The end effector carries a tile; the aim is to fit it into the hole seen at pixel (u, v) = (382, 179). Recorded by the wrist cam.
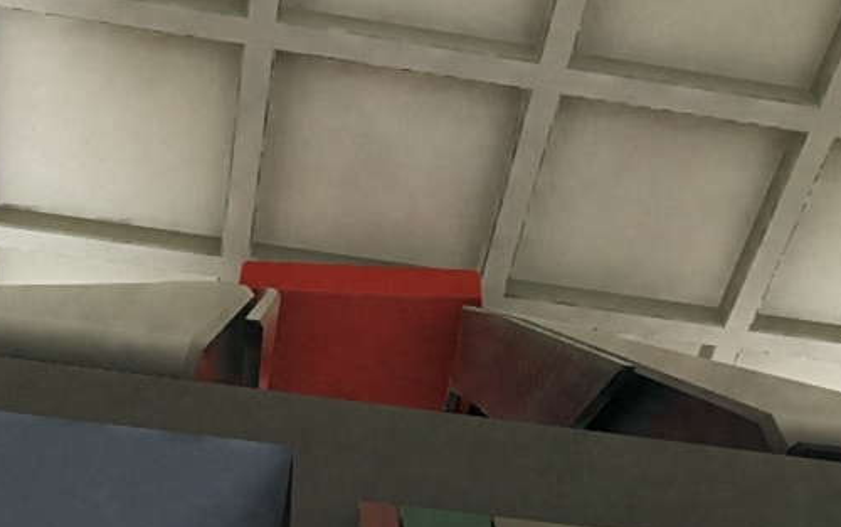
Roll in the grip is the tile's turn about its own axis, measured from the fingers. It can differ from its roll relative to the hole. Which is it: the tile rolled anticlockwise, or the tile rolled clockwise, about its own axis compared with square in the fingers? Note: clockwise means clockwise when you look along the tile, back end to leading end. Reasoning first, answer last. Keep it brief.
Across its leading end, its midline runs from [243, 349] to [470, 358]
Square in the fingers, that would run from [243, 338] to [468, 368]
So it's rolled about 7° anticlockwise
So: anticlockwise
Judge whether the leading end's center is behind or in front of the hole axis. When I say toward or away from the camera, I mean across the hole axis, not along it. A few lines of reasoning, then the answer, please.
Leading end at [357, 353], hole at [382, 179]
Gap along the axis ≈ 9.7 mm
Pushed straight in, it lands at [359, 299]
Its miss has a component of 120.8 px away from the viewer
Scale that way ≈ 7.28 px/mm
Offset = 120.8 / 7.28 = 16.6 mm
So: behind
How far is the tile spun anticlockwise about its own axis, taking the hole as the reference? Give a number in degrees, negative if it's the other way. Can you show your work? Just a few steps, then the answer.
Across its leading end, its midline runs from [243, 349] to [470, 358]
Matched to the hole, that would run from [243, 339] to [468, 367]
So it's rolled about 7° anticlockwise
So: 7
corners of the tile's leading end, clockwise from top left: [240, 257], [481, 267], [460, 438], [245, 430]
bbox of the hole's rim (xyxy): [248, 50, 531, 291]
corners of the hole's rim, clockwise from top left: [274, 50], [531, 90], [476, 291], [248, 259]
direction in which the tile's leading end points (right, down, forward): [0.01, -0.66, 0.75]
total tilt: 1 deg
